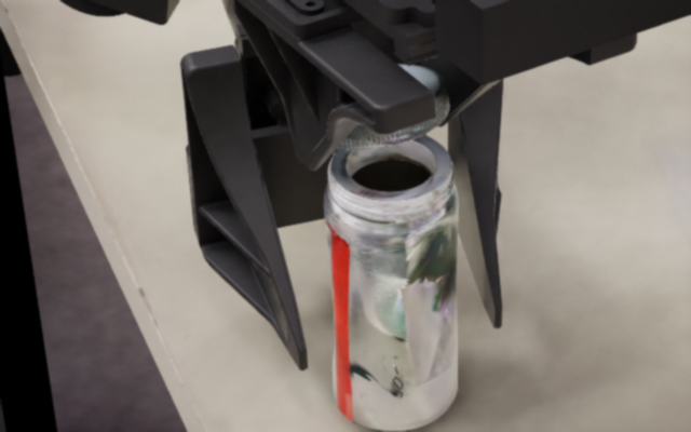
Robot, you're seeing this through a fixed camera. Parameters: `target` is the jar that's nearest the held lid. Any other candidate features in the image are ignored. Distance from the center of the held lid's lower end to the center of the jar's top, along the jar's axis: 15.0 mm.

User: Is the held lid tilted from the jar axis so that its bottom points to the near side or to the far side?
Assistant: near side
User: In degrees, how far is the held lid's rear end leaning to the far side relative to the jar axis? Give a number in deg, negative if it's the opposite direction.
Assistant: 11.7
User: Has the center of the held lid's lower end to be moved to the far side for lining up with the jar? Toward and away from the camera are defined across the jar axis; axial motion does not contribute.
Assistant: no
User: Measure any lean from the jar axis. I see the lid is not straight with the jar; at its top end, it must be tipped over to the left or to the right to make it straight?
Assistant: It must be tipped to the right.
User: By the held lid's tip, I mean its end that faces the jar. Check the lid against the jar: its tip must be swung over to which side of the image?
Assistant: Left
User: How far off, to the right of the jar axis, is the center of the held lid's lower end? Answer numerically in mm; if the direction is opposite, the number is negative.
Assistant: -4.1
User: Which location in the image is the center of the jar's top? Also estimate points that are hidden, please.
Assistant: (390, 164)
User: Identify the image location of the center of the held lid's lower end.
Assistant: (378, 118)
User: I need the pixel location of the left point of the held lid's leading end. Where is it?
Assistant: (307, 129)
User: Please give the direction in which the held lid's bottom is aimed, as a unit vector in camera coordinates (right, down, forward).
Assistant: [0.16, 0.88, 0.44]
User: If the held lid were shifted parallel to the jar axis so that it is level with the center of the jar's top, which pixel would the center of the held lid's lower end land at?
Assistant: (379, 151)
